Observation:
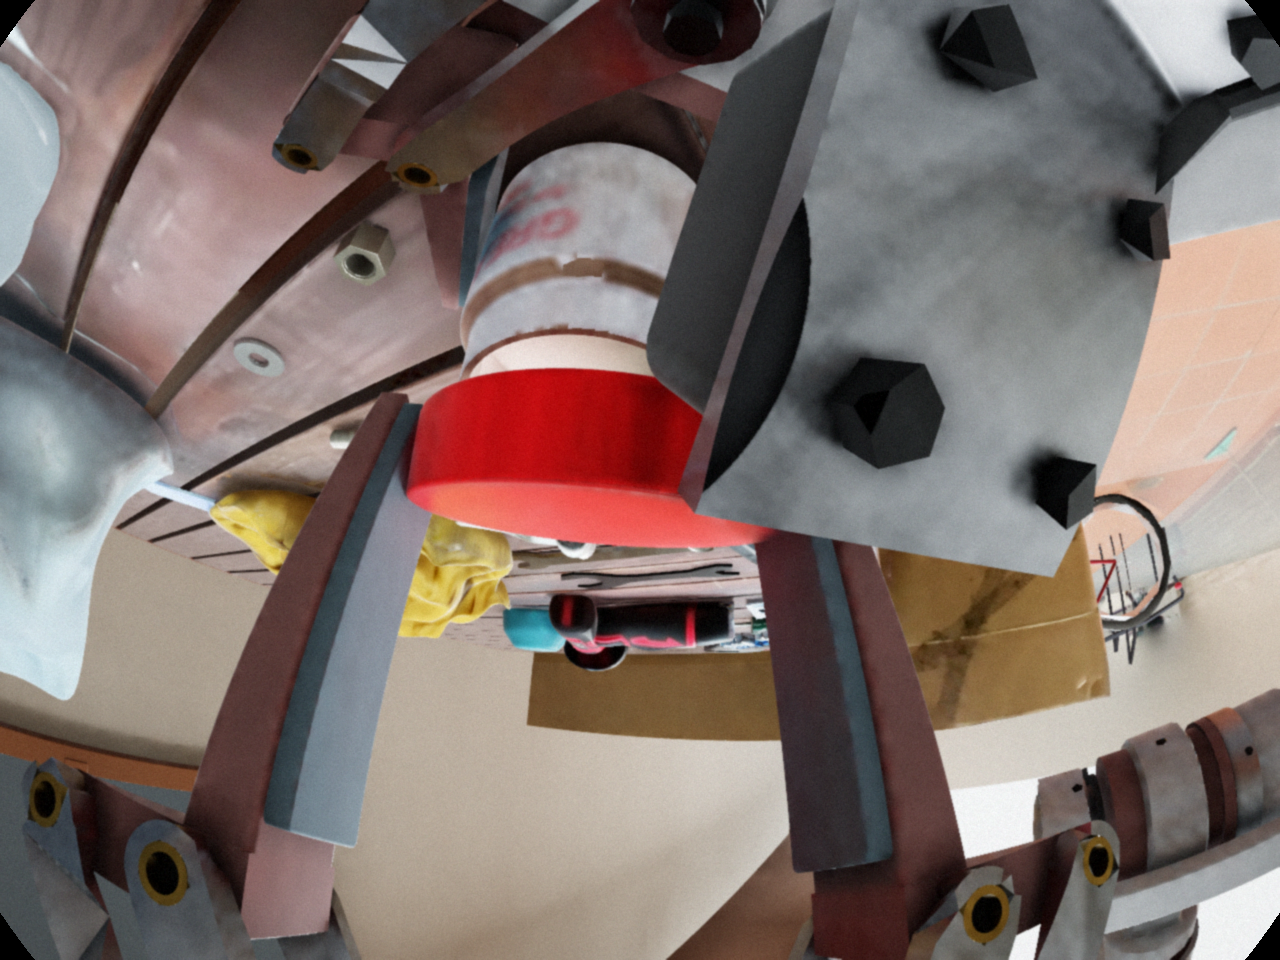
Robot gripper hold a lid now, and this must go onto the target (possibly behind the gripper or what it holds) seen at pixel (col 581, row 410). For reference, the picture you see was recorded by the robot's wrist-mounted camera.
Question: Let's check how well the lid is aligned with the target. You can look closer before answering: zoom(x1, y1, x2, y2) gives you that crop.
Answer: zoom(370, 0, 990, 620)
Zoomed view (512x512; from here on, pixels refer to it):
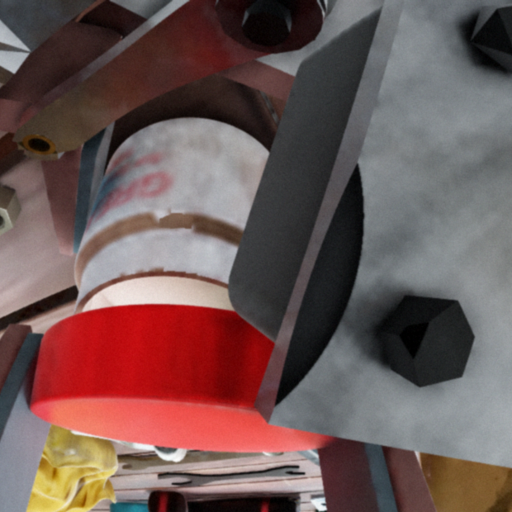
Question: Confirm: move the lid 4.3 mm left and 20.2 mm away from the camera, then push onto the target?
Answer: No. Tilt the lid's back end 11.0 degrees toward the camera, pivoting on its leading end. Then make that move, and push it straight on.
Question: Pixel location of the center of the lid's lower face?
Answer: (192, 367)
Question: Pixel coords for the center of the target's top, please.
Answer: (174, 338)
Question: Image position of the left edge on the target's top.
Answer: (73, 330)
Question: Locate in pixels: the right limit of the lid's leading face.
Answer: (335, 382)
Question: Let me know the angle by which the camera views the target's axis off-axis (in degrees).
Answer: 59.0 degrees
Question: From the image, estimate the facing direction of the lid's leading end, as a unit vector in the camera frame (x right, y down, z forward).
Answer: [0.07, -0.97, 0.23]
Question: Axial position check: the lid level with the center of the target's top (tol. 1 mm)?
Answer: No
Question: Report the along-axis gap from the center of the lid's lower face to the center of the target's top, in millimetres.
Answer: 17.9 mm
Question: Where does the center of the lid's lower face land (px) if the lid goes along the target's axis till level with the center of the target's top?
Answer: (199, 290)
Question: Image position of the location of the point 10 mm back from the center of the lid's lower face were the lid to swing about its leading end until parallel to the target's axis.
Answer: (188, 417)
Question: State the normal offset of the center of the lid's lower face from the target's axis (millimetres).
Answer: 20.7 mm
